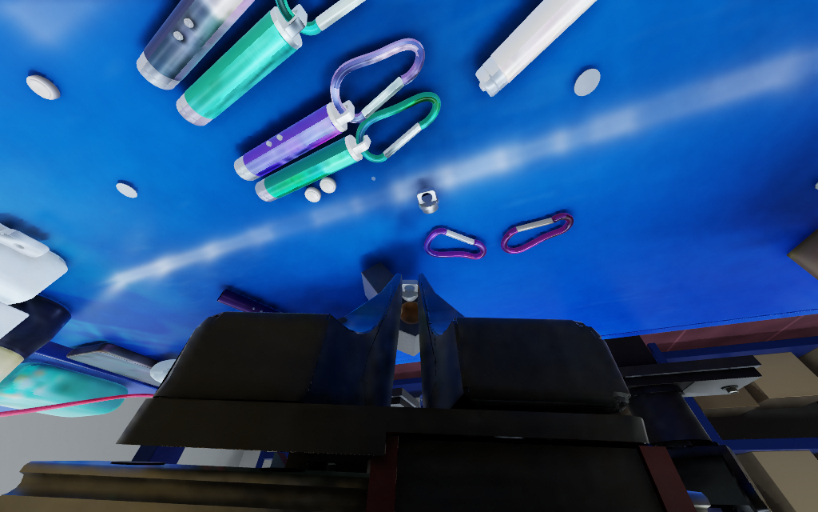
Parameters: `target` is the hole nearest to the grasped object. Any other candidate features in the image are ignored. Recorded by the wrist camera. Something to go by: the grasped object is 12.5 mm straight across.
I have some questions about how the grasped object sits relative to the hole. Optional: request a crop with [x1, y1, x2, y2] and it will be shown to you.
[350, 250, 450, 350]
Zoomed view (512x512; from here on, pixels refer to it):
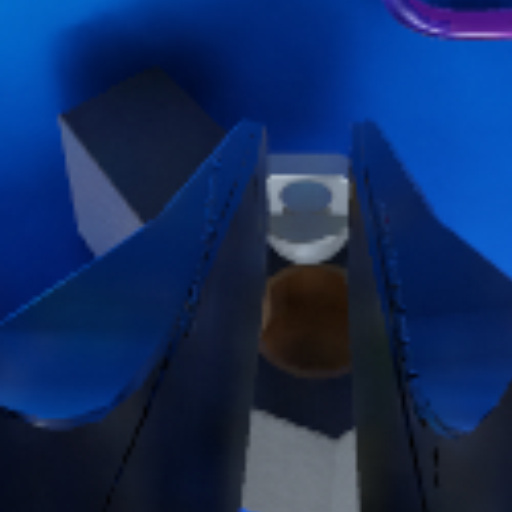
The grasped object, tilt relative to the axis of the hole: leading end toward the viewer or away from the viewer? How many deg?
Toward, 1 degree
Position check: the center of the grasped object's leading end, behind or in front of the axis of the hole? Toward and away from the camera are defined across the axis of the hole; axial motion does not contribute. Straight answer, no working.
Behind
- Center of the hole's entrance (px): (316, 318)
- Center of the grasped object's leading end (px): (307, 232)
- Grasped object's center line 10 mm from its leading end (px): (306, 182)
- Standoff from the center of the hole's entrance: 13.4 mm
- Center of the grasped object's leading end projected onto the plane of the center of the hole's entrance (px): (304, 290)
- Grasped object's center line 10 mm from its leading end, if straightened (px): (309, 184)
